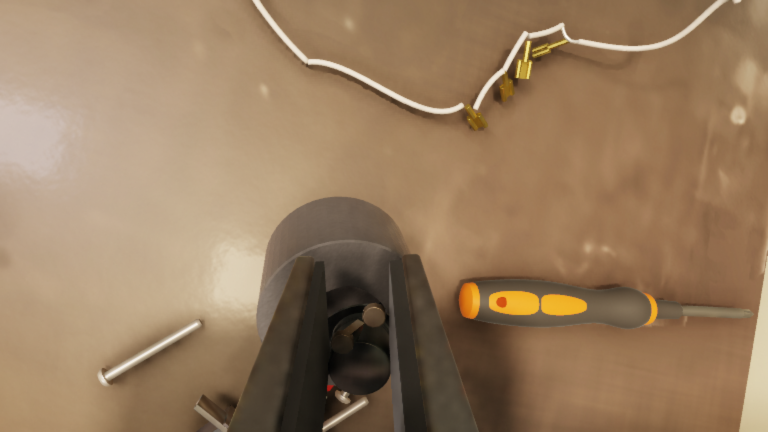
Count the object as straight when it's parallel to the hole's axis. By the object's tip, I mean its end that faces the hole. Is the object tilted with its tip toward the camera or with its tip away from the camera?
It's tilted 7° with its tip away from the camera.
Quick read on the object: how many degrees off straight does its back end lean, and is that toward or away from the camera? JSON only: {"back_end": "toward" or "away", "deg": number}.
{"back_end": "toward", "deg": 7}
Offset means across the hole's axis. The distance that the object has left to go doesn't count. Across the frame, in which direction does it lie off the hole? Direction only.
right
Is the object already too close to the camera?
Yes
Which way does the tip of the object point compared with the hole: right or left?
Right
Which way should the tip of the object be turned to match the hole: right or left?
Left
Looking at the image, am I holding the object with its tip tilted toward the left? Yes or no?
No
